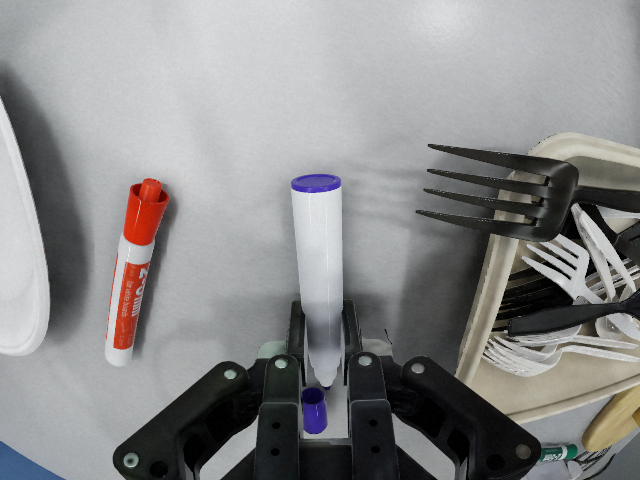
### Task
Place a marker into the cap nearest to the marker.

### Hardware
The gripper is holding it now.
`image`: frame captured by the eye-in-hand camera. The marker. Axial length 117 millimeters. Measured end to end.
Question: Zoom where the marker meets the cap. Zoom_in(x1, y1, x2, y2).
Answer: zoom_in(280, 340, 380, 440)
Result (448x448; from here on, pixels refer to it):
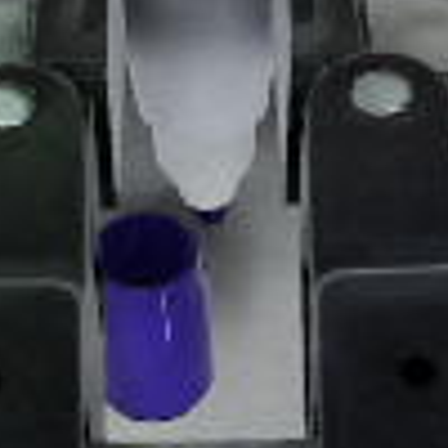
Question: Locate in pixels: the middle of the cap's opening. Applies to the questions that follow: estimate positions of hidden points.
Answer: (143, 250)
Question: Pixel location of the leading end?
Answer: (212, 217)
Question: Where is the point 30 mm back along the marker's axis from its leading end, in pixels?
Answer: (204, 53)
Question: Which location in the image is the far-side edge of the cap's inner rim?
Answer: (143, 215)
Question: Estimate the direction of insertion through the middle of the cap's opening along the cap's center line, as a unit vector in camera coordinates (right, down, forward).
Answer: [0.03, 0.91, 0.42]
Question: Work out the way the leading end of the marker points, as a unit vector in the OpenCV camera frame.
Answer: [0.05, 0.90, 0.44]
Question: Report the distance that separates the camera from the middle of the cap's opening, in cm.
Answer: 20.5 cm
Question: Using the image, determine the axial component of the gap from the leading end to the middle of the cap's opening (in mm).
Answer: 13 mm
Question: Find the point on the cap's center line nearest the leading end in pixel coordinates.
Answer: (139, 190)
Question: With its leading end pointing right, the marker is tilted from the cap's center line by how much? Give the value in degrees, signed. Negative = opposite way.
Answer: 1
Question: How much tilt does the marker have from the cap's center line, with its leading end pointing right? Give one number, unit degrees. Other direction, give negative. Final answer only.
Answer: 1
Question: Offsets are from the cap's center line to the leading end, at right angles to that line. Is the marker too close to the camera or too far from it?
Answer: Too close
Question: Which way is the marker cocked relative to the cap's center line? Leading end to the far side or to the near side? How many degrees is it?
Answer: Far side, 1°
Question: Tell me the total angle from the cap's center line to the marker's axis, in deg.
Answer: 2°
